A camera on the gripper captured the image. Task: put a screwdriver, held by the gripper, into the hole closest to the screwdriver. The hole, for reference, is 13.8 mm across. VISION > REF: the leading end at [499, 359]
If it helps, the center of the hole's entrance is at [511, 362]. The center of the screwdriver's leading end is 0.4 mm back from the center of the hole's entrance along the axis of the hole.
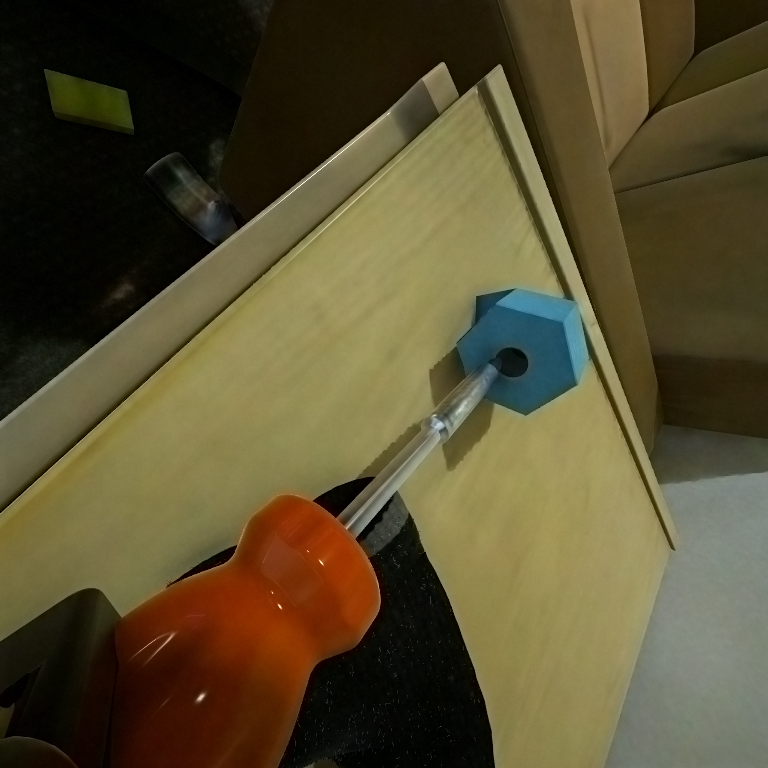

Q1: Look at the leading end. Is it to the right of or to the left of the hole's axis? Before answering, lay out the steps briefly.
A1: Leading end at [499, 359], hole at [511, 362]
Gap along the axis ≈ 0.4 mm
Pushed straight in, it lands at [499, 359]
Its miss has a component of 11.8 px to the left
Scale that way ≈ 2.4 px/mm
Offset = 11.8 / 2.4 = 4.9 mm
So: Left

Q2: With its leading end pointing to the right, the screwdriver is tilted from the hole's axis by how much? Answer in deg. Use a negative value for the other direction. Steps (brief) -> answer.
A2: Leading end at [499, 359]
50 mm back along its center line: [448, 415]
If it were straight, that would be at [447, 415]
The difference has a component of 0.8 px to the right
At about 2.99 px/mm, that's 0.8 / 2.99 = 0.3 mm
Its back end leans asin(0.3 / 50) = 0° that way
So: 0
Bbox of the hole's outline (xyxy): [495, 347, 528, 377]
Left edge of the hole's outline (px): [495, 358]
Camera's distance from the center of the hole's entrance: 14.8 cm
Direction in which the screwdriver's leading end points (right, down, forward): [0.58, -0.42, 0.70]
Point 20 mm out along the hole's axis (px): [494, 381]
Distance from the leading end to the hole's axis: 4.9 mm
